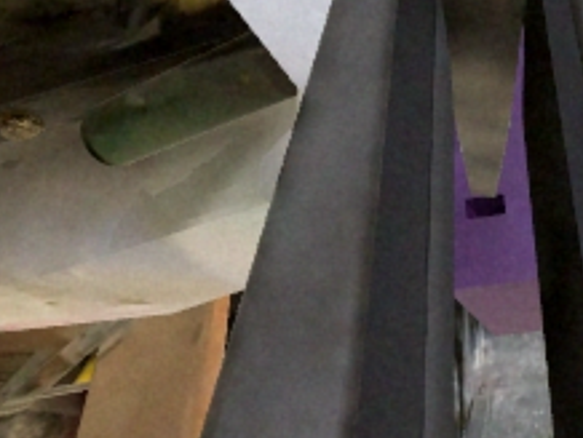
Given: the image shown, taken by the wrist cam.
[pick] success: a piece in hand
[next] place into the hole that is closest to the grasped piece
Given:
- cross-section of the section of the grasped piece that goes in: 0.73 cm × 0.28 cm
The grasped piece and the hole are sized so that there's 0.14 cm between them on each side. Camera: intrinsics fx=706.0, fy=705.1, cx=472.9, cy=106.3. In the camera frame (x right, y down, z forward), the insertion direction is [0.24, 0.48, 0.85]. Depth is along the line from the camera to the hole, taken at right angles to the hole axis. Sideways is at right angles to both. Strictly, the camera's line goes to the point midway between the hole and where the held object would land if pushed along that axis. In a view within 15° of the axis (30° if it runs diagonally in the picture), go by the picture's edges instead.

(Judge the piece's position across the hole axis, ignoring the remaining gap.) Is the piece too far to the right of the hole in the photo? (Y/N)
Y
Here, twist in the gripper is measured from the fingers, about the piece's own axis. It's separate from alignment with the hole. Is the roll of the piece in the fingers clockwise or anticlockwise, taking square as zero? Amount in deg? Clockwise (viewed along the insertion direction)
11° clockwise
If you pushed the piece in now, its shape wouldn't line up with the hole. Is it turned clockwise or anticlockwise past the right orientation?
It's turned clockwise past it.
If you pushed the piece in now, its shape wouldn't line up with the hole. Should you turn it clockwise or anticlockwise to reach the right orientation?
Turn it anticlockwise.
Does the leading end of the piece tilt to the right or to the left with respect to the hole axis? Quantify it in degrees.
5° left
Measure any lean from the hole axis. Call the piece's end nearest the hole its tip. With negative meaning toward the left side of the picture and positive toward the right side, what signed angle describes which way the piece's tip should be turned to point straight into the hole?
+5°
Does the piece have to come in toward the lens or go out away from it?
out
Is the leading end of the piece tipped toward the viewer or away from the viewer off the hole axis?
Away
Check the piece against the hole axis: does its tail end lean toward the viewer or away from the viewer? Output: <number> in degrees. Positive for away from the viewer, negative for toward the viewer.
-18
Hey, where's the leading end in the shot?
[483, 190]
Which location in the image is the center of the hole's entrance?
[485, 206]
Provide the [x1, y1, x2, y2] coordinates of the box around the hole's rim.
[465, 193, 505, 219]
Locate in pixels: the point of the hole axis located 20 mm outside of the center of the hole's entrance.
[465, 174]
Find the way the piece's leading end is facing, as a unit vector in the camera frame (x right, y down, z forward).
[0.01, 0.28, 0.96]
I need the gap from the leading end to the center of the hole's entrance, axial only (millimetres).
10.8
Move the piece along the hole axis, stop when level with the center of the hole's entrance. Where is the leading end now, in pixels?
[493, 206]
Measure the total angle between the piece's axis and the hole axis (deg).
18
